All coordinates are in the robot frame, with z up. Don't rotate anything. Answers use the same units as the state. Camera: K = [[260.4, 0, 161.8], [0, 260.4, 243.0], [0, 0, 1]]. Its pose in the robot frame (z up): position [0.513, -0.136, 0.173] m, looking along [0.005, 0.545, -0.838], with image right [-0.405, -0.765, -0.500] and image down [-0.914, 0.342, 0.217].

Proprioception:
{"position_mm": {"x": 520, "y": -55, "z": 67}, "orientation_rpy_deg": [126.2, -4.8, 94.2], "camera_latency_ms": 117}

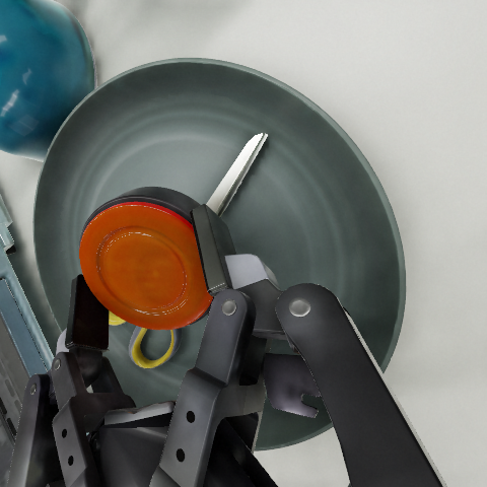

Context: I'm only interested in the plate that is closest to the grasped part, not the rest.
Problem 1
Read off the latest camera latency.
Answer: 117 ms
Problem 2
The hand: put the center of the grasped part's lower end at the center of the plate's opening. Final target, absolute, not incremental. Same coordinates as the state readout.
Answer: {"x": 506, "y": -30, "z": 48}
